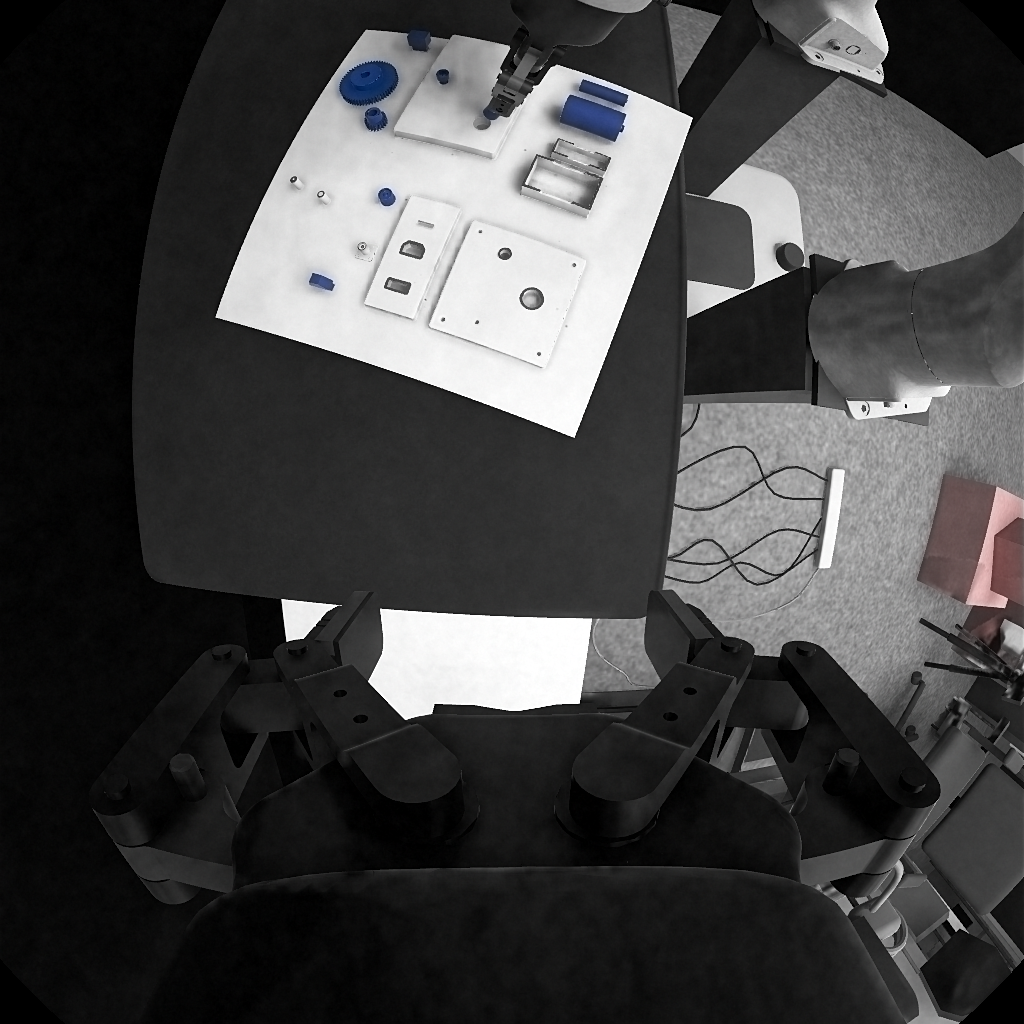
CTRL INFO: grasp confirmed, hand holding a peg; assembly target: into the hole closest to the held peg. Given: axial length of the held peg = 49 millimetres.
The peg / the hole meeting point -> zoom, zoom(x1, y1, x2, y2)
zoom(450, 80, 550, 180)
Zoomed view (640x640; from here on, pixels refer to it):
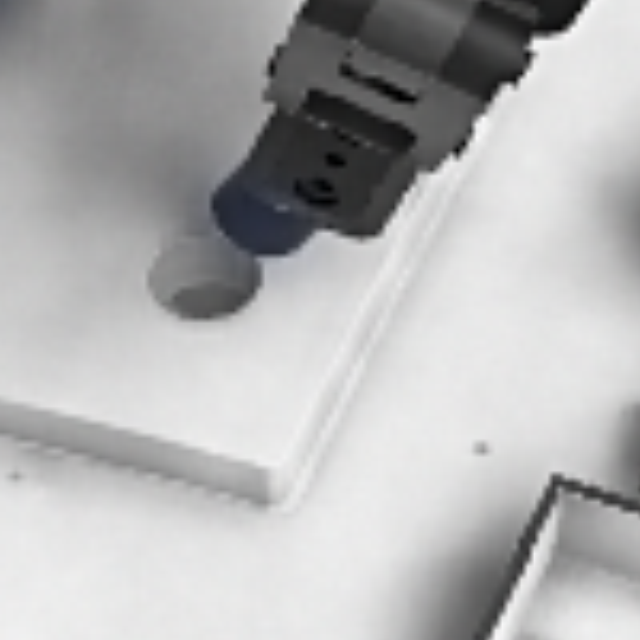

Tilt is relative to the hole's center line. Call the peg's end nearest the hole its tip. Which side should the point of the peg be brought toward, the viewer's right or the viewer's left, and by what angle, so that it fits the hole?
The viewer's right, 27.1°

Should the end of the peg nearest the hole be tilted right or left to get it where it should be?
right

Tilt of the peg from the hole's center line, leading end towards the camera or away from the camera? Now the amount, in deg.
away, 3.5°

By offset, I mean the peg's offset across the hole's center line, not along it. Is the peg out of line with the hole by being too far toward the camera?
No

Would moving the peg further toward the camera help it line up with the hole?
Yes
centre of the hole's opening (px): [204, 277]
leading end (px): [259, 217]
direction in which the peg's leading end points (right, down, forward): [-0.48, -0.21, 0.85]
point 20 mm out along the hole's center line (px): [199, 205]
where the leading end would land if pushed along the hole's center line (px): [260, 244]
